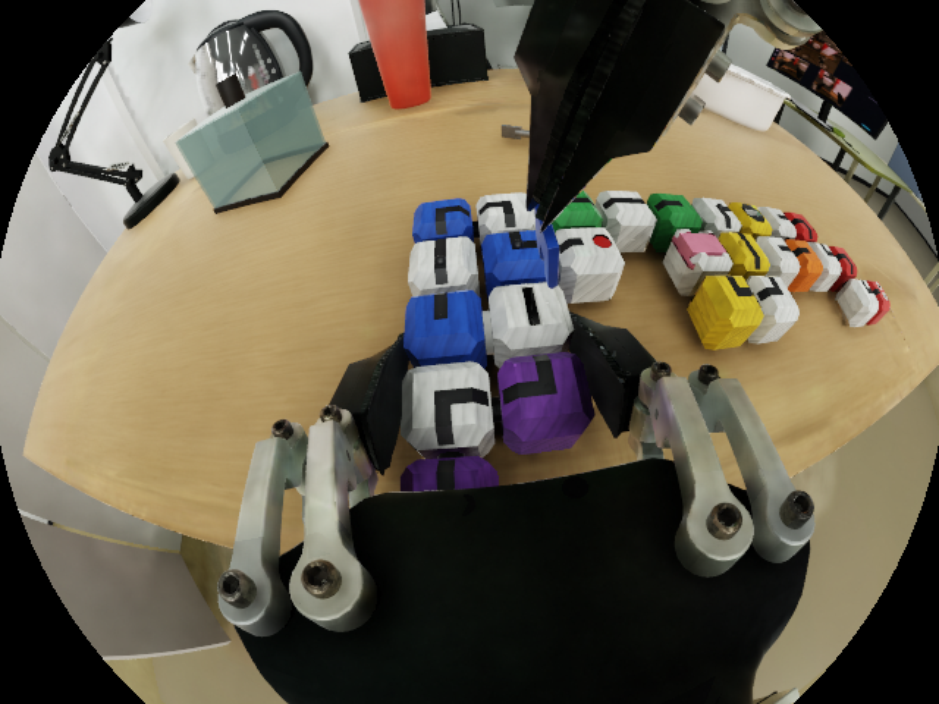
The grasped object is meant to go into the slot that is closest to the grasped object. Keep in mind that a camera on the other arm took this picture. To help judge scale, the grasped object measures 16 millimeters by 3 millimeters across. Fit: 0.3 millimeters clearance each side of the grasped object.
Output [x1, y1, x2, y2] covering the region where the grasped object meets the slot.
[460, 170, 650, 360]
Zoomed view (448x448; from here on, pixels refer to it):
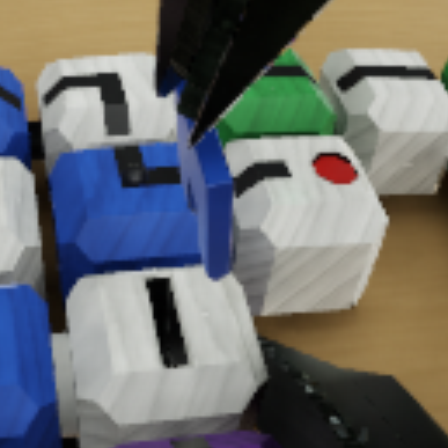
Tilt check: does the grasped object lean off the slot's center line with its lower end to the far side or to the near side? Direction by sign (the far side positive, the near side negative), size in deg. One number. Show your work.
Lower end at (204, 235)
10 mm back along its center line: (203, 192)
If it were straight, that would be at (211, 179)
The difference has a component of 11.9 px to the near side
At about 5.27 px/mm, that's 11.9 / 5.27 = 2.3 mm
Its top leans asin(2.3 / 10) = 13° that way, so its lower end points to the far side
So: 13
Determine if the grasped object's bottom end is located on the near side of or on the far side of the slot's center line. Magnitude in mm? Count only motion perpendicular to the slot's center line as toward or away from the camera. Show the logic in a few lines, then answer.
Lower end at (204, 235), slot at (166, 318)
Gap along the axis ≈ 17.0 mm
Pushed straight in, it lands at (194, 316)
Its miss has a component of 5.1 px to the far side
Scale that way ≈ 5.18 px/mm
Offset = 5.1 / 5.18 = 1.0 mm
So: Far side, 1.0 mm
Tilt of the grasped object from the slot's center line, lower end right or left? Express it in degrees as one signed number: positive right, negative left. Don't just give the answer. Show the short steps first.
Lower end at (204, 235)
10 mm back along its center line: (203, 192)
If it were straight, that would be at (211, 179)
The difference has a component of 6.2 px left
At about 8.16 px/mm, that's 6.2 / 8.16 = 0.8 mm
Its top leans asin(0.8 / 10) = 5° that way, so its lower end points right
So: 5
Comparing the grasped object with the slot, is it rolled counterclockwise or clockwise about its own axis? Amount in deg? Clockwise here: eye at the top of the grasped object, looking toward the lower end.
Counterclockwise, 1°
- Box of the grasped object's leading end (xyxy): [184, 189, 225, 285]
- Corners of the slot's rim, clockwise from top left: (144, 277), (169, 275), (189, 362), (163, 364)
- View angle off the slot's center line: 39°
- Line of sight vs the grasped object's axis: 33°
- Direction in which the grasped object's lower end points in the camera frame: [0.21, 0.31, 0.93]
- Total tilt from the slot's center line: 14°
